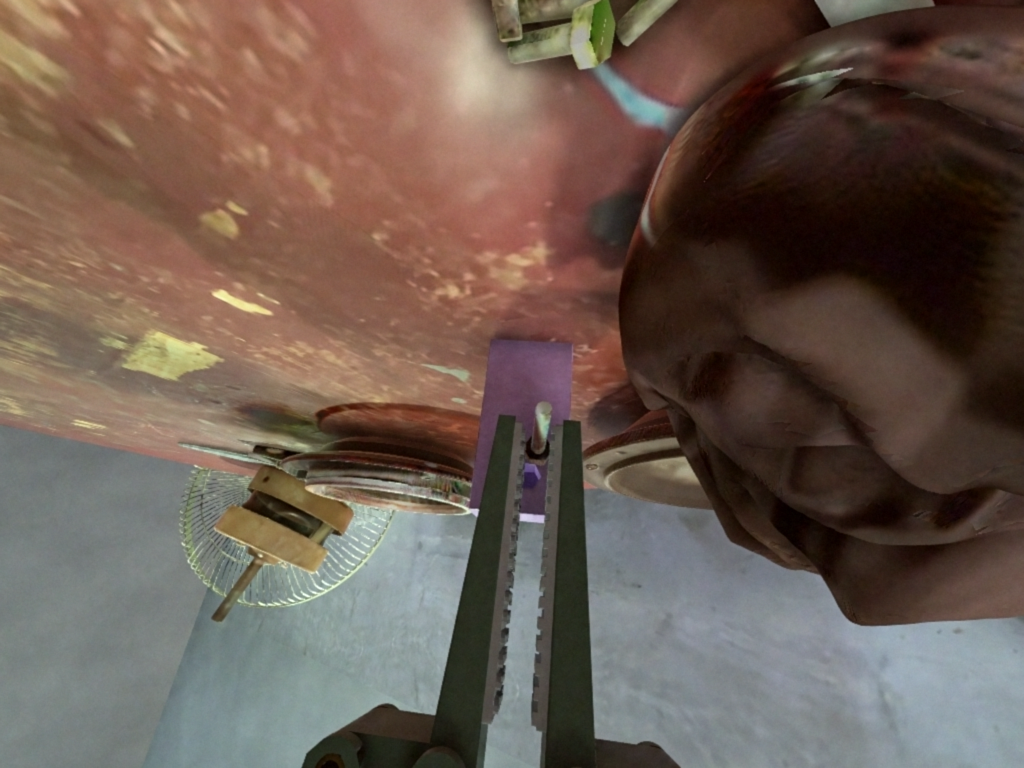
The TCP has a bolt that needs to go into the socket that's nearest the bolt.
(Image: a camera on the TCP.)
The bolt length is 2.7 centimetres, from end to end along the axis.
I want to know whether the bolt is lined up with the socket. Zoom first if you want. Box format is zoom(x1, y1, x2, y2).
zoom(480, 400, 610, 530)
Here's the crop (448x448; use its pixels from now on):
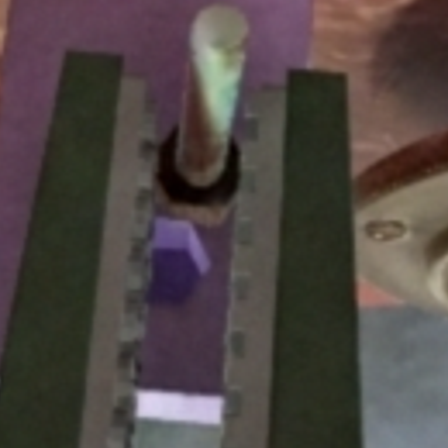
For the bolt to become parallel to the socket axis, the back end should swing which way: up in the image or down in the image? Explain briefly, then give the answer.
Leading end at (197, 183)
20 mm back along its center line: (206, 72)
If it were straight, that would be at (195, 116)
The difference has a component of 45.2 px up in the image
At about 12.41 px/mm, that's 45.2 / 12.41 = 3.6 mm
Its back end leans asin(3.6 / 20) = 10° that way, so its leading end points down in the image
Answer: down
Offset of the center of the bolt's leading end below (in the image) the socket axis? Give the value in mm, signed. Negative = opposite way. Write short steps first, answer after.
Leading end at (197, 183), socket at (161, 260)
Gap along the axis ≈ 25.5 mm
Pushed straight in, it lands at (198, 245)
Its miss has a component of 14.1 px up in the image
Scale that way ≈ 9.53 px/mm
Offset = 14.1 / 9.53 = 1.5 mm
Answer: -1.5
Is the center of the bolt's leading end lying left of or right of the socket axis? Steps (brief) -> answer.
Leading end at (197, 183), socket at (161, 260)
Gap along the axis ≈ 25.5 mm
Pushed straight in, it lands at (198, 245)
Its miss has a component of 37.7 px right
Scale that way ≈ 9.54 px/mm
Offset = 37.7 / 9.54 = 4.0 mm
Answer: right
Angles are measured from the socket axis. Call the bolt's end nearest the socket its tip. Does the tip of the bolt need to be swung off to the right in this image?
Yes.
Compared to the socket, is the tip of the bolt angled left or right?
Left.
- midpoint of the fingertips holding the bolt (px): (199, 151)
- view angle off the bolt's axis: 25 deg
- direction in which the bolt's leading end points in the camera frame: [0.01, 0.57, 0.82]
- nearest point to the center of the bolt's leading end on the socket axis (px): (152, 200)
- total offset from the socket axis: 4.2 mm
